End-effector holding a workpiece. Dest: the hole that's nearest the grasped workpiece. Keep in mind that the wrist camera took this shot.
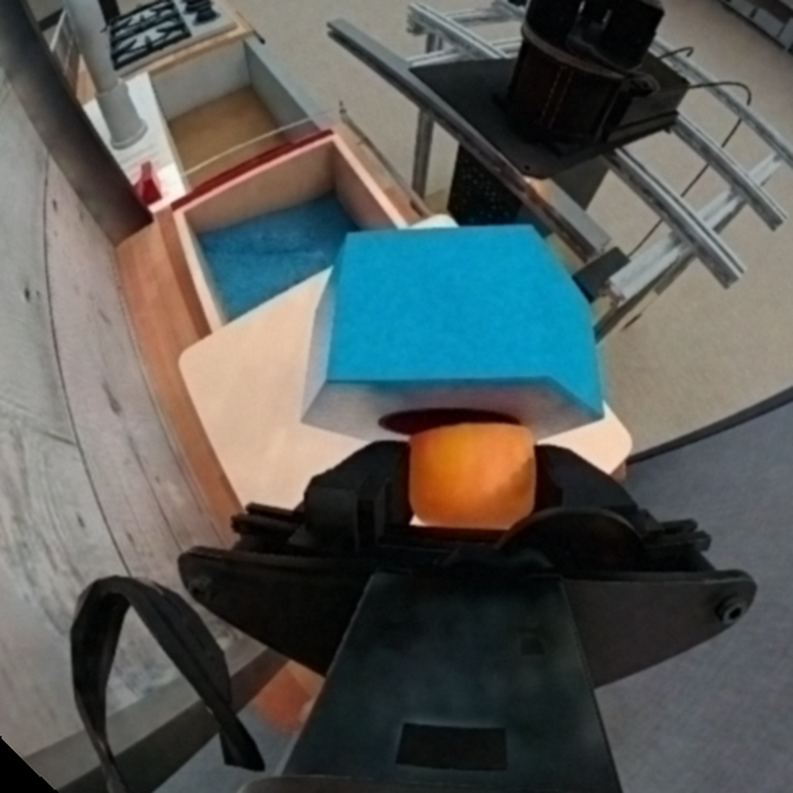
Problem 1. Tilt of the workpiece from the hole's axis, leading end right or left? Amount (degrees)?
3 degrees left

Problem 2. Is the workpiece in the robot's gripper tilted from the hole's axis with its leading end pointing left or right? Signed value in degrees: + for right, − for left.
-3

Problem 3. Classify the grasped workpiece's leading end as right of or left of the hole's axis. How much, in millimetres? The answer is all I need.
5.9 mm right

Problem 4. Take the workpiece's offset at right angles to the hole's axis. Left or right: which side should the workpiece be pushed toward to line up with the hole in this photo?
left

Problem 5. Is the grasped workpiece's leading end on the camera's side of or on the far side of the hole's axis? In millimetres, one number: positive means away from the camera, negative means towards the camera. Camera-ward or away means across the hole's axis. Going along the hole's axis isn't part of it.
1.8
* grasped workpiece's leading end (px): (469, 432)
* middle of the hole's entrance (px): (448, 426)
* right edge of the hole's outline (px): (512, 425)
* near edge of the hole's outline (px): (447, 409)
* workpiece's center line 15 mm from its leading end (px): (472, 483)
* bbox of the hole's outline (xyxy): [384, 409, 513, 438]
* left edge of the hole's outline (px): (385, 425)
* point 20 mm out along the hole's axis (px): (448, 495)
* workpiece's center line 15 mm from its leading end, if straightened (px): (469, 483)
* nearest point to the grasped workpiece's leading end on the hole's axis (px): (448, 431)
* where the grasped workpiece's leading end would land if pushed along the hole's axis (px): (469, 427)
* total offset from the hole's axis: 6.1 mm
